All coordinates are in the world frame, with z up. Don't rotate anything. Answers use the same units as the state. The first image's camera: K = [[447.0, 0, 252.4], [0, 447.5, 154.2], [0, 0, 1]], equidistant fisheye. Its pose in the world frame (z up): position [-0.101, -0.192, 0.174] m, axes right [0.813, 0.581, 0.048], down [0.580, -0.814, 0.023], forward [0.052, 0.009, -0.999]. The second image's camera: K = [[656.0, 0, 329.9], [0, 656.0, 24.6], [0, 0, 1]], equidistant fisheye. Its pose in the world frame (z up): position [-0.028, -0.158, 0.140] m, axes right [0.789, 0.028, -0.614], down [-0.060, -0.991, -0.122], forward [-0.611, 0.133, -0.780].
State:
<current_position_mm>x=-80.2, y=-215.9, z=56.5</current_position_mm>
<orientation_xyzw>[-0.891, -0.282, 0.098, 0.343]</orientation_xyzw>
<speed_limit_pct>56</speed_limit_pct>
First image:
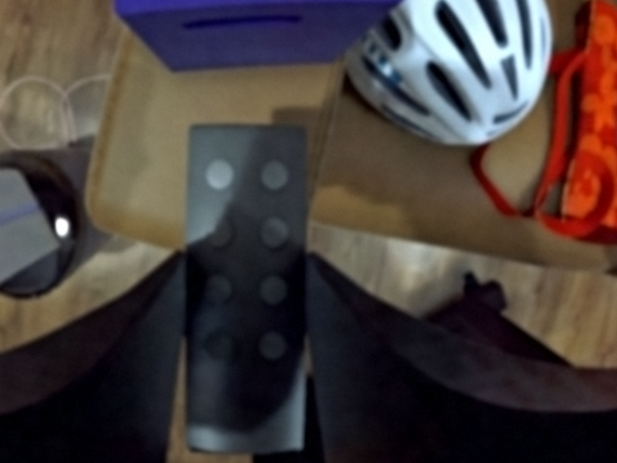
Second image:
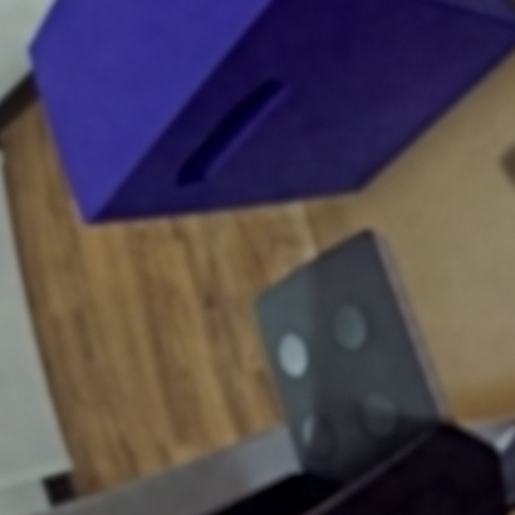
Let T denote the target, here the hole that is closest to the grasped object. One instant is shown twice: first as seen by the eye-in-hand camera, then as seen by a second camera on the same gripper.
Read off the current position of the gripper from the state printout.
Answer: x=-80.2, y=-215.9, z=56.5
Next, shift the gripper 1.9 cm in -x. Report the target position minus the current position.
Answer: x=-19.0, y=0.0, z=0.0
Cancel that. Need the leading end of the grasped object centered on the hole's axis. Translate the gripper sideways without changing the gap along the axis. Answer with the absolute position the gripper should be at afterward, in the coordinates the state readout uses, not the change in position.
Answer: x=-80.2, y=-215.9, z=60.7
